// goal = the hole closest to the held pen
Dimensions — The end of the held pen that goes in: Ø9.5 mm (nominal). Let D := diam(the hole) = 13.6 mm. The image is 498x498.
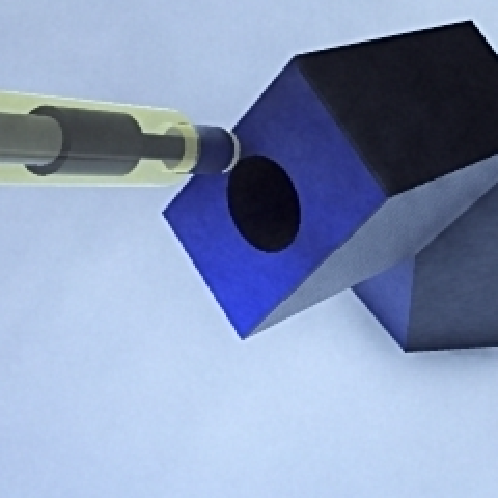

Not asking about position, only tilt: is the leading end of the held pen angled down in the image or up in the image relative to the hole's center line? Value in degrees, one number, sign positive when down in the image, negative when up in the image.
11
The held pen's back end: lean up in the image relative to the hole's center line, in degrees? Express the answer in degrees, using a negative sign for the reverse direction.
11
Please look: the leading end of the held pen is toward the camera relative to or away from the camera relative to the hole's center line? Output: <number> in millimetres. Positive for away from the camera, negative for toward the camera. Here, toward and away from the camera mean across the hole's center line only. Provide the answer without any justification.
1.2
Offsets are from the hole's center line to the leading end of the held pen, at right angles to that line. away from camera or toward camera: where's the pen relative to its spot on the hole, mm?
away from camera, 1.2 mm
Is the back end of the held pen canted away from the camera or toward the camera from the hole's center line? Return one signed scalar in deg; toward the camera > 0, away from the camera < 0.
14
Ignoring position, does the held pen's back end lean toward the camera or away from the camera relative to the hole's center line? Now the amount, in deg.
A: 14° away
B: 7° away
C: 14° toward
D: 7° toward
C
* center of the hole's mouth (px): (262, 203)
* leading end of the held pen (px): (221, 150)
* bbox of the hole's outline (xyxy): [226, 154, 300, 252]
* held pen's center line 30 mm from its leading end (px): (51, 140)
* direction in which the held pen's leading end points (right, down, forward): [0.39, 0.09, 0.92]
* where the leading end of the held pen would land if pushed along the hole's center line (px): (238, 145)
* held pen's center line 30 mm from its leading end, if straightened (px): (18, 208)
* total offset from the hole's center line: 8.6 mm
